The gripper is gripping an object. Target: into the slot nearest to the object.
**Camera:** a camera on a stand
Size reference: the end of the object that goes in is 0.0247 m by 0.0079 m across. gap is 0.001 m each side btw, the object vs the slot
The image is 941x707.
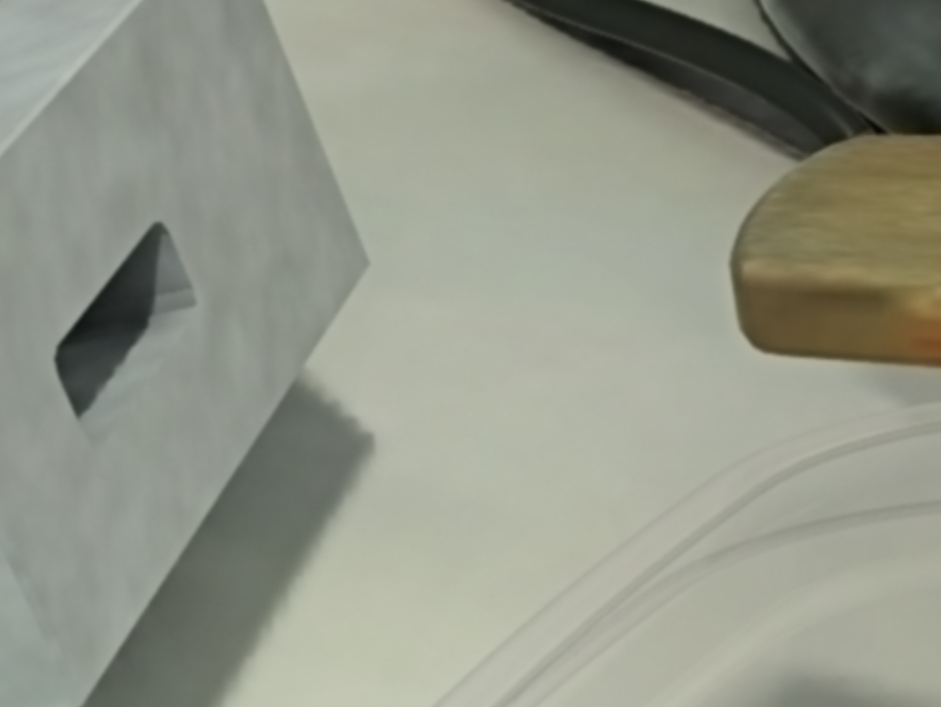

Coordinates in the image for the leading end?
(757, 238)
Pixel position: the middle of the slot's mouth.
(128, 331)
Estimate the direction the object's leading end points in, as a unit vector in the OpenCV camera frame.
[-0.81, -0.10, 0.58]
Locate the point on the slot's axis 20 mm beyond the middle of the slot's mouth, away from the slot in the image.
(331, 287)
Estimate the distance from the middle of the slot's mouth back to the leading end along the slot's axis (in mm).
57.4
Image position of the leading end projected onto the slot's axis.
(759, 194)
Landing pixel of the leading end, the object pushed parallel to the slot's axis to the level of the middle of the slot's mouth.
(122, 371)
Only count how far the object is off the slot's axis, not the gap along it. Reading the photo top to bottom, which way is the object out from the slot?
Toward the bottom
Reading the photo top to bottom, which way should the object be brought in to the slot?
Toward the top
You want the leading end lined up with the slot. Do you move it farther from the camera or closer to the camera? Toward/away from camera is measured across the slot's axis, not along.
farther
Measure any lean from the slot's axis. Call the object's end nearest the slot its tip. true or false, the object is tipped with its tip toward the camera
false
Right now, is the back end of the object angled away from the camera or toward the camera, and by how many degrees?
Toward the camera, 5.1 degrees
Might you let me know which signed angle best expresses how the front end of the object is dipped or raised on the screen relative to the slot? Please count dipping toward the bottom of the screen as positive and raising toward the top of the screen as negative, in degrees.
-14.4°
